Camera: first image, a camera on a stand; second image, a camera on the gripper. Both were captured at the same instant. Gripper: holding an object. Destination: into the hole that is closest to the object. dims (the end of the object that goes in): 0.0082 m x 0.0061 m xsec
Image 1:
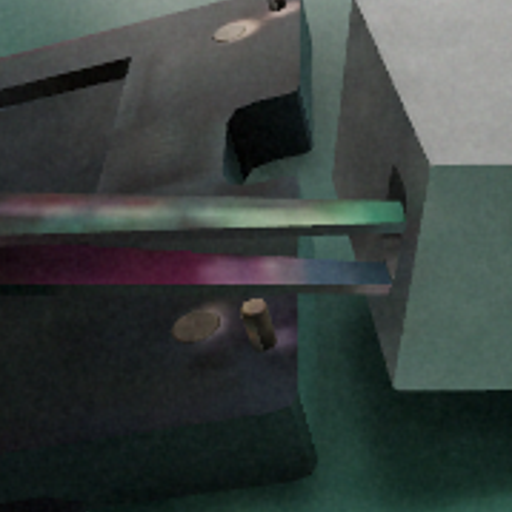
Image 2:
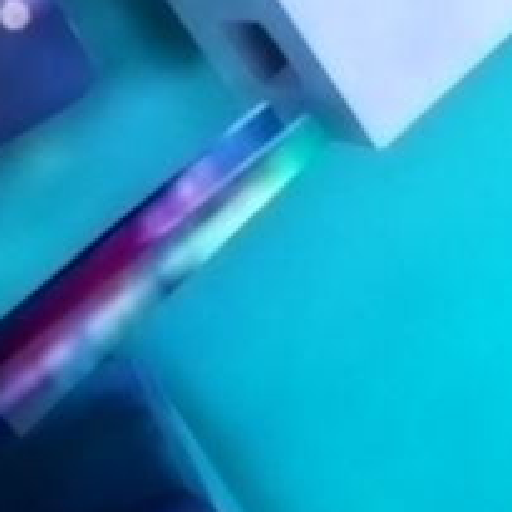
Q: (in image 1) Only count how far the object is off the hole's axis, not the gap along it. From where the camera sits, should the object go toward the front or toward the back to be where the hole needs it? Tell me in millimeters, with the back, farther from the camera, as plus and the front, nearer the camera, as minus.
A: +6.1 mm
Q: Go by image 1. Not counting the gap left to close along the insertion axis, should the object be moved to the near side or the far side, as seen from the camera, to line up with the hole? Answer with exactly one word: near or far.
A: far
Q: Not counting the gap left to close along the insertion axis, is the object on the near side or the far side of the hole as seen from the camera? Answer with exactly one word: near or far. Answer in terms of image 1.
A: near
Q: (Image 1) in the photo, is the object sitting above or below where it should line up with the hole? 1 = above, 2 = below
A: 2
